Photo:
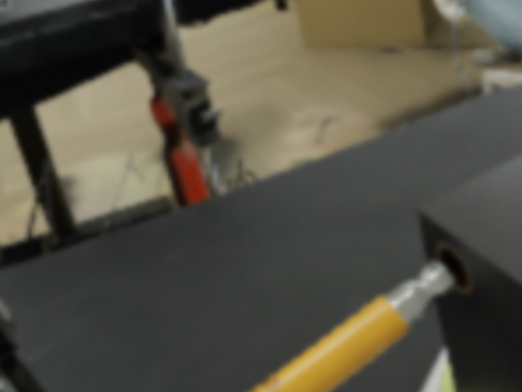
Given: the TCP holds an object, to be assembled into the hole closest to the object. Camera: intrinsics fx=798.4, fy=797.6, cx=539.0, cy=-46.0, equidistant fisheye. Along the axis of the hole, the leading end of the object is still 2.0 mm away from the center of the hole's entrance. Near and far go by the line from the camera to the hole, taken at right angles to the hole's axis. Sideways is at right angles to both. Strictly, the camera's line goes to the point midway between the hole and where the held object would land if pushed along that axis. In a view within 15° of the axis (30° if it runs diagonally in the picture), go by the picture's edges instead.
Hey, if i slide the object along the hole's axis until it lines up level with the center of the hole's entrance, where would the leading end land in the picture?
[456, 266]
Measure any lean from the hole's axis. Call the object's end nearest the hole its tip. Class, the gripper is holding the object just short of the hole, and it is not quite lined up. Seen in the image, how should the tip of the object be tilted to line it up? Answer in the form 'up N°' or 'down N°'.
down 10°
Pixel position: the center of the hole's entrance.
[453, 268]
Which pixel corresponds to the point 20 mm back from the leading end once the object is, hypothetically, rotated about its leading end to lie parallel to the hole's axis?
[348, 323]
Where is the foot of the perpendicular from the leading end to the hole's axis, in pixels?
[444, 273]
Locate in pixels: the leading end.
[447, 272]
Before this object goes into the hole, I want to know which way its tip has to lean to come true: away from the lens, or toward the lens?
Away from the lens
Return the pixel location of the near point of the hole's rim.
[461, 263]
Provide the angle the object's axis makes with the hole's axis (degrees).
18
